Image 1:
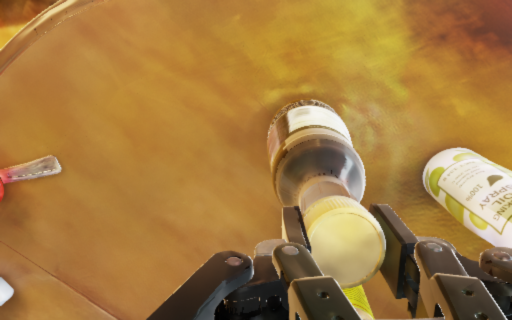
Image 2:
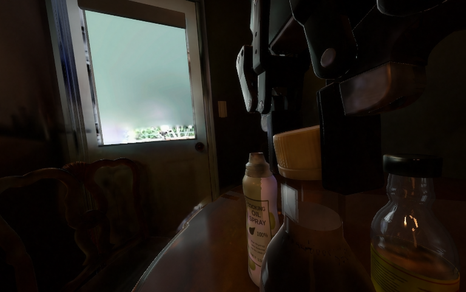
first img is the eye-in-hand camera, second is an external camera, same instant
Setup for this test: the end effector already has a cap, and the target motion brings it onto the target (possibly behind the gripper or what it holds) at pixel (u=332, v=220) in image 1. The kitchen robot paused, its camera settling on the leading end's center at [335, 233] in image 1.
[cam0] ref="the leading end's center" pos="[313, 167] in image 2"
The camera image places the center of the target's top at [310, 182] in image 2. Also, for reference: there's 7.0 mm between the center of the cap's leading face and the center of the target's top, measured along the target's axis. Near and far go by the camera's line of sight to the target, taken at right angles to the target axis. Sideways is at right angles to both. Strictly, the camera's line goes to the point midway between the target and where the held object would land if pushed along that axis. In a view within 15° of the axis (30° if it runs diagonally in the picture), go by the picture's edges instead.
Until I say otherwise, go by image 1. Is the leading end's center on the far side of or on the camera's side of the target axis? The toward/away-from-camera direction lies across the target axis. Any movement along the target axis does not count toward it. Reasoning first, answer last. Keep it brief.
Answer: Image 1: leading end at [335, 233], target at [332, 220]
Image 2: leading end at [313, 167], target at [310, 182]
Let g be the gap along the axis, d the offset away from image 1's camera, and s the offset to the right in image 1
s ≈ -0.4 mm
In image 1 it looks 5.6 mm out along the axis: 0.42 g + 0.91 d = 5.6
In image 2 it looks 7.4 mm out along the axis: 0.95 g + 0.28 d + 0.15 s = 7.4
Solving: g = 7.0 mm, d = 2.9 mm
So: Far side
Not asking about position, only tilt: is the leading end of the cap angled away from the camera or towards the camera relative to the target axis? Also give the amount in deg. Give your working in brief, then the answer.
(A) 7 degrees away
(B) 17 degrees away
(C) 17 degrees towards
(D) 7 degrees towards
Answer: Leading end at [335, 233]
20 mm back along its center line: [345, 249]
If it were straight, that would be at [342, 256]
The difference has a component of 5.9 px towards the camera
At about 2.39 px/mm, that's 5.9 / 2.39 = 2.5 mm
Its back end leans asin(2.5 / 20) = 7° that way, so its leading end points away from the camera
So: A
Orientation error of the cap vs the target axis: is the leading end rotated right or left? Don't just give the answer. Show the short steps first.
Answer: Leading end at [335, 233]
20 mm back along its center line: [345, 249]
If it were straight, that would be at [342, 256]
The difference has a component of 4.7 px right
At about 2.66 px/mm, that's 4.7 / 2.66 = 1.8 mm
Its back end leans asin(1.8 / 20) = 5° that way, so its leading end points left
So: Left
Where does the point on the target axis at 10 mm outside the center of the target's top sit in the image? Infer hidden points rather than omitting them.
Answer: [335, 230]
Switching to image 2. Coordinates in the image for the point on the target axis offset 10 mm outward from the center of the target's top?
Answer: [309, 162]
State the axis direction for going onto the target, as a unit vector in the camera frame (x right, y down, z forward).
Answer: [0.07, 0.99, 0.07]
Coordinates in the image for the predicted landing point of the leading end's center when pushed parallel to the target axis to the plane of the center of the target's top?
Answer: [314, 181]
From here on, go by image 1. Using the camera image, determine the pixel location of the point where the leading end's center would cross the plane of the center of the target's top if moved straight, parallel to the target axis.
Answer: [332, 226]
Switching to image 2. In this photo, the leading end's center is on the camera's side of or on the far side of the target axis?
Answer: Far side
